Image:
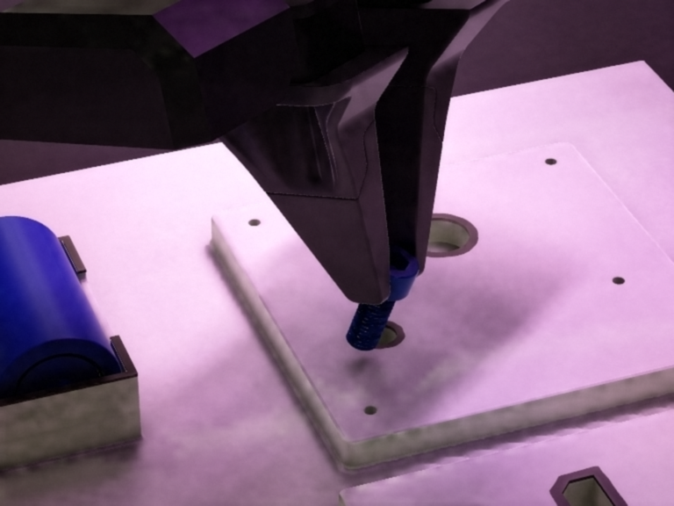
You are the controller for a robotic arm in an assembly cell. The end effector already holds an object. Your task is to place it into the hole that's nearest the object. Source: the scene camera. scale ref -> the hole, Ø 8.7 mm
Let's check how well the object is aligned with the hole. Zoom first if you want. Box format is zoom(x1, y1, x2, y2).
zoom(240, 190, 440, 390)
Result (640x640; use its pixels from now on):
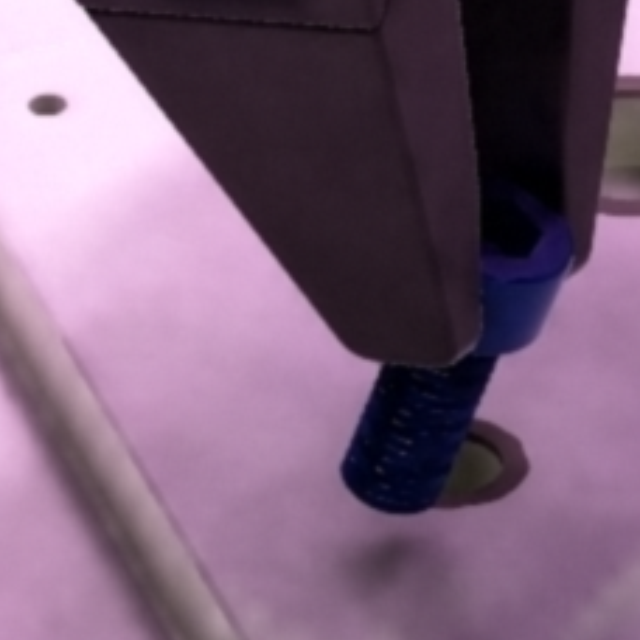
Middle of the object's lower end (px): (389, 482)
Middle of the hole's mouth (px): (448, 461)
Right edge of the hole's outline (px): (503, 462)
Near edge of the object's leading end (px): (387, 517)
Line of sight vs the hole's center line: 54°
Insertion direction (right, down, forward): [0.00, 0.83, 0.56]
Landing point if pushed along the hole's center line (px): (389, 528)
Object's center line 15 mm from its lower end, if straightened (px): (390, 329)

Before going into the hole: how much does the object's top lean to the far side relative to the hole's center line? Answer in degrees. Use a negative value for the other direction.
-6

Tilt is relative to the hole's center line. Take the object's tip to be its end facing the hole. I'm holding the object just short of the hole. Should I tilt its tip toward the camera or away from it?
Toward the camera.

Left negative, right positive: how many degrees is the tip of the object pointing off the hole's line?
-17°

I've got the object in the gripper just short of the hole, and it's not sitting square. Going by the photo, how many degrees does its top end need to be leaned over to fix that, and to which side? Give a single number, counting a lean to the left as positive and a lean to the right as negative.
17°

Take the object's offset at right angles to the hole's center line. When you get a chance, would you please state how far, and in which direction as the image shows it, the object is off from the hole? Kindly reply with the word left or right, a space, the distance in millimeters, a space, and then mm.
left 4.8 mm

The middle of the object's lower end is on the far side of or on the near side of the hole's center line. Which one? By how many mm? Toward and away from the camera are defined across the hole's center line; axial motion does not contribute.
Near side, 9.1 mm

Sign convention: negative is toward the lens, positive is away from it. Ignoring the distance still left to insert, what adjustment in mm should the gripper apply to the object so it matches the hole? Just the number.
9.1
